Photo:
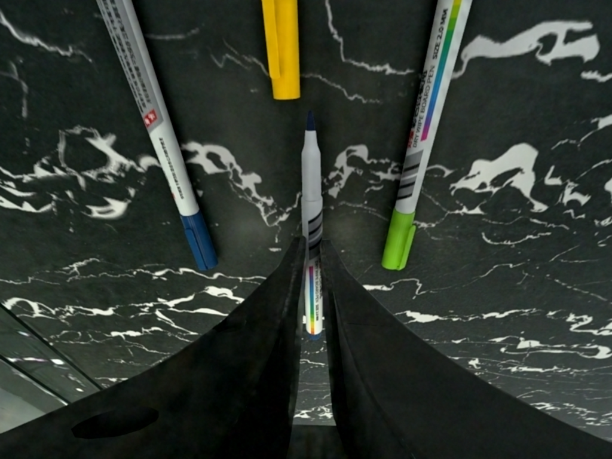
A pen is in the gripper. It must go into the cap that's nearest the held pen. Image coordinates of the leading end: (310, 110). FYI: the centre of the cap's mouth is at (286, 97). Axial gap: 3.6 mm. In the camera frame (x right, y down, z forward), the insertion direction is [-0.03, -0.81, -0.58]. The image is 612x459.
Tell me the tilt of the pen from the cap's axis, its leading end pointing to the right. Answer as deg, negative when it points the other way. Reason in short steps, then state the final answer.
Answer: Leading end at (310, 110)
50 mm back along its center line: (312, 221)
If it were straight, that would be at (312, 216)
The difference has a component of 0.8 px to the left
At about 1.97 px/mm, that's 0.8 / 1.97 = 0.4 mm
Its rear end leans asin(0.4 / 50) = 0° that way
=> 0
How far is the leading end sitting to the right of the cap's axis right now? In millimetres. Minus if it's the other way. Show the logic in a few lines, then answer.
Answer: Leading end at (310, 110), cap at (286, 97)
Gap along the axis ≈ 3.6 mm
Pushed straight in, it lands at (309, 99)
Its miss has a component of 22.8 px to the right
Scale that way ≈ 2.49 px/mm
Offset = 22.8 / 2.49 = 9.2 mm
=> 9.2
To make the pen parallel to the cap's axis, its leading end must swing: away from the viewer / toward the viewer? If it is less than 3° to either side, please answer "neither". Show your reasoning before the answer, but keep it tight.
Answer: Leading end at (310, 110)
50 mm back along its center line: (312, 221)
If it were straight, that would be at (312, 216)
The difference has a component of 5.6 px toward the viewer
At about 1.09 px/mm, that's 5.6 / 1.09 = 5.1 mm
Its rear end leans asin(5.1 / 50) = 6° that way, so its leading end points away from the viewer
=> Toward
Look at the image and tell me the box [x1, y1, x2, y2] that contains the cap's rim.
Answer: [275, 96, 298, 99]
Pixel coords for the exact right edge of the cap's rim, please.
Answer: (298, 97)
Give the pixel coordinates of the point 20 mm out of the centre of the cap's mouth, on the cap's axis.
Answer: (290, 146)
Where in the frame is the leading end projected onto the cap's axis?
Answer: (287, 107)
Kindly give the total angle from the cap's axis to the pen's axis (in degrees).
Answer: 6
